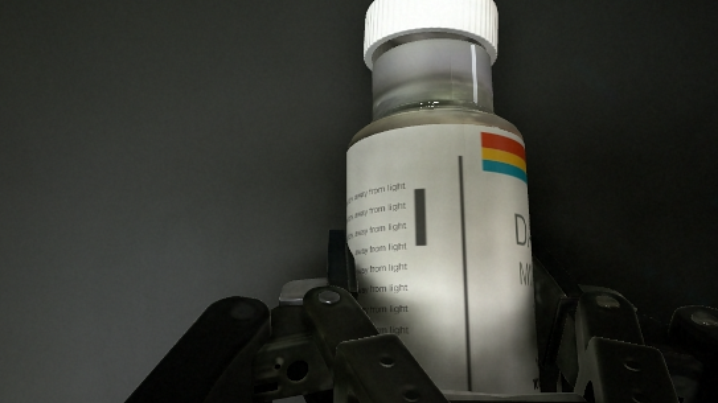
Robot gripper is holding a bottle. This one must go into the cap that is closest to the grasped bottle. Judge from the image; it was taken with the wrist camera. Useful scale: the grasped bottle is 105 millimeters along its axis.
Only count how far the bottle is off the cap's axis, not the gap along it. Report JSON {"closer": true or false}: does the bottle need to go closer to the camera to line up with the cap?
{"closer": false}
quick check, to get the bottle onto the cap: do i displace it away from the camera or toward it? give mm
away from the camera, 2 mm
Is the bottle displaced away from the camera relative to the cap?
No
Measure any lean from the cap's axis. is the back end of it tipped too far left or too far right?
right
